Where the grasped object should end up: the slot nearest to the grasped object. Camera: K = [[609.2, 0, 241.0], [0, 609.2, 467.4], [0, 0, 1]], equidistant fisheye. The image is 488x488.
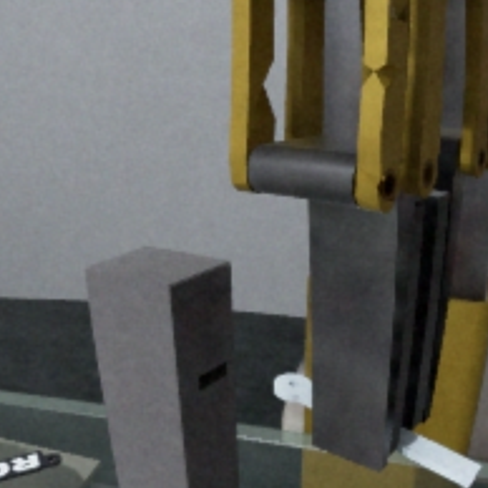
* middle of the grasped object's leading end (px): (277, 380)
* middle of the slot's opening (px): (213, 375)
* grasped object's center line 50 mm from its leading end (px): (423, 451)
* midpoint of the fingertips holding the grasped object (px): (374, 422)
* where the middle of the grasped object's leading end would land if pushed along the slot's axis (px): (212, 358)
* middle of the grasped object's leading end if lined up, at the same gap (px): (277, 398)
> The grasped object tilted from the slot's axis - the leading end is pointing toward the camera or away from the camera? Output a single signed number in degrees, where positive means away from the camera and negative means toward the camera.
-4
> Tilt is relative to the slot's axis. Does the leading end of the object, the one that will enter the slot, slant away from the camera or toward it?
toward
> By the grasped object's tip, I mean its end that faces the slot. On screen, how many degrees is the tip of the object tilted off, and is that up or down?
6°, up
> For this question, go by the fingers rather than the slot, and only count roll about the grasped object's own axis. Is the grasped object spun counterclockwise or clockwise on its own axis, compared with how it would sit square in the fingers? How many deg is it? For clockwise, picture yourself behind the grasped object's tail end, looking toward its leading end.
Unclear from this view: probably between 17 degrees clockwise and 11 degrees counterclockwise. I'd look again from closer, or from another side.
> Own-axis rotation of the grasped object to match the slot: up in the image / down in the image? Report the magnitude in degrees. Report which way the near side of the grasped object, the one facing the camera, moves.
Can't tell exactly from this view: somewhere between 24 degrees up and 5 degrees down. A closer look or another angle would help.
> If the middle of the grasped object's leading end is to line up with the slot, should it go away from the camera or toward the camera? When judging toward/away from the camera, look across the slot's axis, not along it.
away
